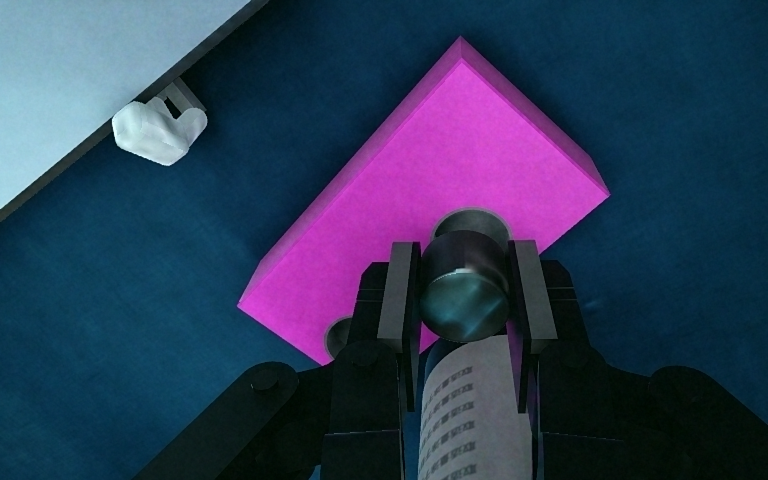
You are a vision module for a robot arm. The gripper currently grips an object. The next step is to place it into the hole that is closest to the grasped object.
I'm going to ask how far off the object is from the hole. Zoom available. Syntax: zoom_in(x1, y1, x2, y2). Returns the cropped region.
zoom_in(300, 100, 540, 340)
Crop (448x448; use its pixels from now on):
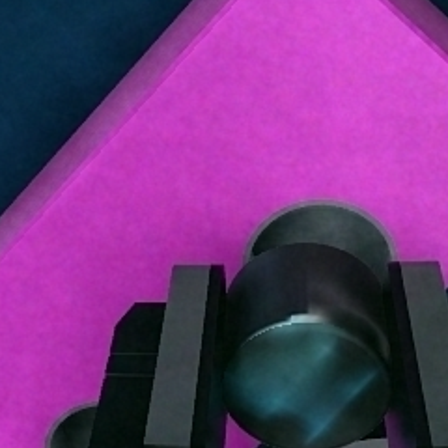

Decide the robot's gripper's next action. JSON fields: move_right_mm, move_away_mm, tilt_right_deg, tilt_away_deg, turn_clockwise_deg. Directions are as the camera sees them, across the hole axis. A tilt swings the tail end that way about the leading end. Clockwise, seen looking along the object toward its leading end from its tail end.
{"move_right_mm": 2.5, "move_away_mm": 7.3, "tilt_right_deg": 0, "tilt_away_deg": -4, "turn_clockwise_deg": 0}
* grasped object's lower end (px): [304, 308]
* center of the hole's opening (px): [319, 268]
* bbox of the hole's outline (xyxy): [248, 205, 392, 329]
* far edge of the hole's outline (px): [321, 329]
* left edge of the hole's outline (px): [248, 271]
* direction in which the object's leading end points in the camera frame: [0.09, -0.55, 0.83]
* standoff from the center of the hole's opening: 24 mm
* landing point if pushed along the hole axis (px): [302, 229]
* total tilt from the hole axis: 4°
